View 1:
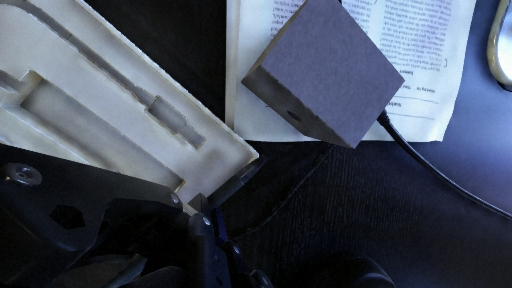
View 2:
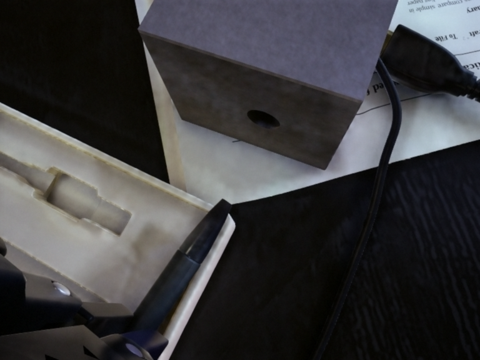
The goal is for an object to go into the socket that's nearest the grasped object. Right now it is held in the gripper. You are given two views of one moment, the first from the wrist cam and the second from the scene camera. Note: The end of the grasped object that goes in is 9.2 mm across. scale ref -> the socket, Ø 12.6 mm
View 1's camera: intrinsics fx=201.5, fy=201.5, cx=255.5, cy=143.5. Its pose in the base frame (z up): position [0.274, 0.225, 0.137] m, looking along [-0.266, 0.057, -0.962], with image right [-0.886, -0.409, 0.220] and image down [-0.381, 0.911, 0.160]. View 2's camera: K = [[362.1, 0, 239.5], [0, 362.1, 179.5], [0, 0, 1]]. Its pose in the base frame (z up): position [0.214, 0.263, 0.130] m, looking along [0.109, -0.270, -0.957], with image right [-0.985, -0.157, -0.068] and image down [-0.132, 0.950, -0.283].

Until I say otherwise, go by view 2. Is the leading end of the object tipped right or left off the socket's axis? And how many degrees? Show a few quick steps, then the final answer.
Leading end at (227,201)
30 mm back along its center line: (174,278)
If it were straight, that would be at (190,289)
The difference has a component of 18.9 px left
At about 3.16 px/mm, that's 18.9 / 3.16 = 6.0 mm
Its tail end leans asin(6.0 / 30) = 12° that way, so its leading end points right
Final answer: right, 12°
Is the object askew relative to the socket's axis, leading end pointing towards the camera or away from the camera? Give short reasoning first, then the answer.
If it were straight, the object would be seen about 80° from end-on
It's seen about 86° from end-on
Its tail end leans 86 - 80 = 6° away from the camera, so its leading end points towards the camera
Final answer: towards
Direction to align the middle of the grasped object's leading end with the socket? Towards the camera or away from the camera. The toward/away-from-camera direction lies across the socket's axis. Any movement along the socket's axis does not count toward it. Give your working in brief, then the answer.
View 2: leading end at (227,201), socket at (263,119)
View 1: leading end at (265,157), socket at (294,116)
Let g be the gap along the axis, d the offset away from view 2's camera, and s the offset to the right in view 2
s ≈ -0.6 mm
In view 2 it looks 29.3 mm out along the axis: 0.91 g + 0.4 d = 29.3
In view 1 it looks 0.3 mm across the axis (right is positive): -0.5 d + 0.86 s = 0.3
Solving: g = 32.9 mm, d = -1.6 mm
Final answer: away
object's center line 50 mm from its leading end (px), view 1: (206,206)
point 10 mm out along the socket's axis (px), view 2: (253,144)
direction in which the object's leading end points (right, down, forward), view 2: [0.56, -0.82, 0.13]
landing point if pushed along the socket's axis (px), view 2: (262,117)
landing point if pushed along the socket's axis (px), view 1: (295,116)
